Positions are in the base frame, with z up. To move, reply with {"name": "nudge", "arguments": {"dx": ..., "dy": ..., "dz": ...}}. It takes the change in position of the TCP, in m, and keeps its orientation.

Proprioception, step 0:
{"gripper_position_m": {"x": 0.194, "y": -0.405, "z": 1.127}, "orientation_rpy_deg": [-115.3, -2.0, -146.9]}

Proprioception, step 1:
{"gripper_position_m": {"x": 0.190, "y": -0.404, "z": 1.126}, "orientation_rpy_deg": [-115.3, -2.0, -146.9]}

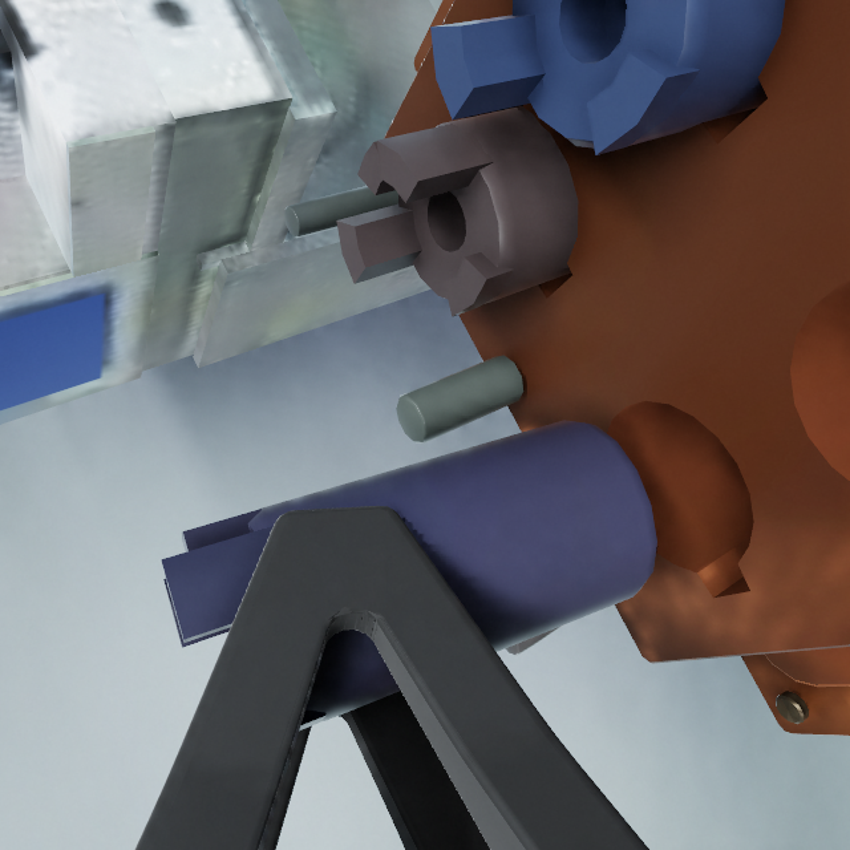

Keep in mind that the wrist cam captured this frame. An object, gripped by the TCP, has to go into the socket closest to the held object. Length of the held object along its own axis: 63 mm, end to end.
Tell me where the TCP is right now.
{"x": 0.190, "y": -0.404, "z": 1.126}
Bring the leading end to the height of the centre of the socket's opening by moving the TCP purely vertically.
{"name": "nudge", "arguments": {"dx": 0.000, "dy": 0.000, "dz": -0.013}}
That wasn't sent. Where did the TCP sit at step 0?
{"x": 0.194, "y": -0.405, "z": 1.127}
